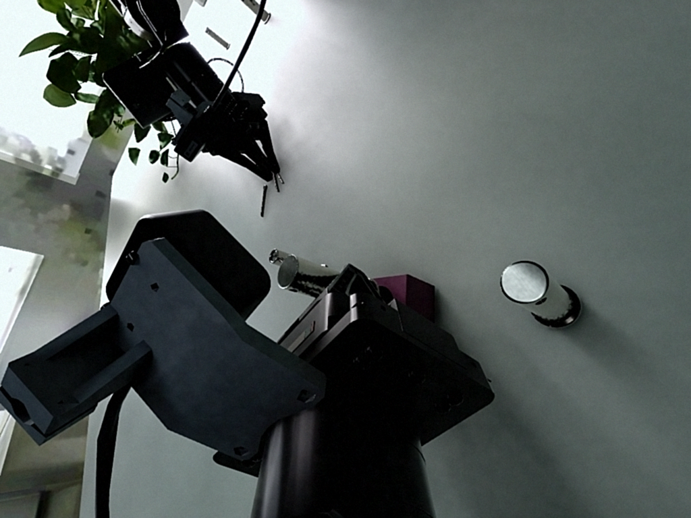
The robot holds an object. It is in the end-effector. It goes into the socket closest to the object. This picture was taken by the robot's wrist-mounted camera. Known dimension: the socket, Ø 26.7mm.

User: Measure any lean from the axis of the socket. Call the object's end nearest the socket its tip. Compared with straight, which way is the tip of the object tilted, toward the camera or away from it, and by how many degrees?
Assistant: Toward the camera, 5°
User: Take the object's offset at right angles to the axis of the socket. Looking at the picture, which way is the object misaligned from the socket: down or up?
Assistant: Up
